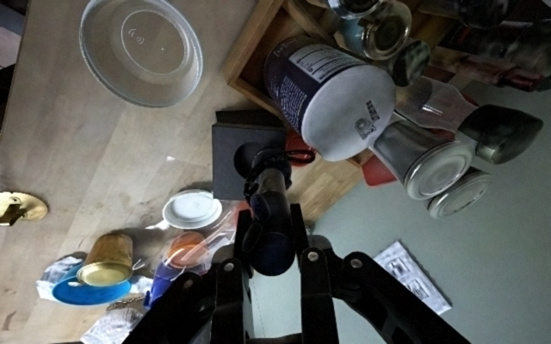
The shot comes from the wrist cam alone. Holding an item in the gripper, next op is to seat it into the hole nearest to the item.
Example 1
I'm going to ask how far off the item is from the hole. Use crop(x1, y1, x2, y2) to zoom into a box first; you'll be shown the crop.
crop(190, 100, 340, 250)
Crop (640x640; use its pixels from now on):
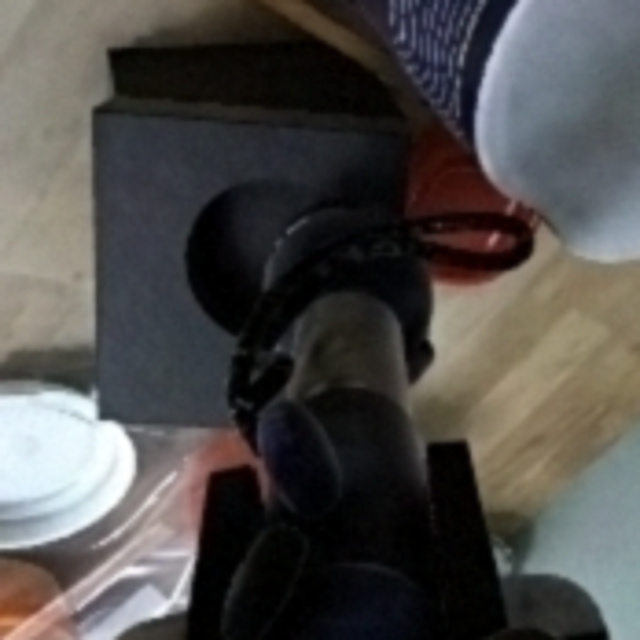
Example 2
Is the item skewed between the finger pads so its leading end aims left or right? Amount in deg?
Right, 0.8°
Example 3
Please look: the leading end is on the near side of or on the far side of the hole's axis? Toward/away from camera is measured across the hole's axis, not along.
Near side
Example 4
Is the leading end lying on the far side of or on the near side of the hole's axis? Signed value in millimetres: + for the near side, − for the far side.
3.9
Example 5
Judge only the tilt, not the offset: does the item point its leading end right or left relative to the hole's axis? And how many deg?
Left, 0.9°
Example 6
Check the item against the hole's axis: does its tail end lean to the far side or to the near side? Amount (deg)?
Far side, 2.5°
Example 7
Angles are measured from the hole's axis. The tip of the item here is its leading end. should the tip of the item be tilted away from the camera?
yes
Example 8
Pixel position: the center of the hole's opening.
(272, 264)
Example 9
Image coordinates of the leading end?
(347, 270)
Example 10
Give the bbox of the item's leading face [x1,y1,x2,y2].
[271, 196, 424, 339]
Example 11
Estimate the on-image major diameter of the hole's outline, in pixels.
176 px
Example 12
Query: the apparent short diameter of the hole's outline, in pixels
164 px
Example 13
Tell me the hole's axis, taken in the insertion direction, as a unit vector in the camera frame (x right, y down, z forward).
[-0.01, -0.34, 0.94]
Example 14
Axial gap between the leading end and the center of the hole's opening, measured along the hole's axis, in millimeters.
Unclear at this size: about 0 to 25 mm. A closer look would help.
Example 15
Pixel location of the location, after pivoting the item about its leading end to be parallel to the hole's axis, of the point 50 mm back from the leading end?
(346, 337)
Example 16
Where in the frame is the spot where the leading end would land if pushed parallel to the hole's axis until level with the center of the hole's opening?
(348, 262)
